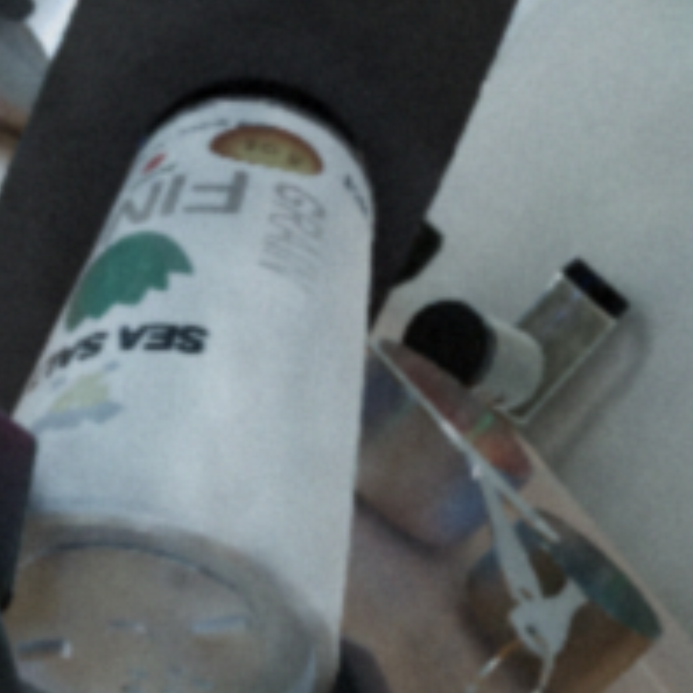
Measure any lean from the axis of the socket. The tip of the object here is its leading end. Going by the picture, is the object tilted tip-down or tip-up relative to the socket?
tip-up
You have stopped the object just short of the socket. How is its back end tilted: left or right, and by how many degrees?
Left, 7°
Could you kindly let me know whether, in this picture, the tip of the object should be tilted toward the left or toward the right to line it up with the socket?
The tip should be tilted toward the left.
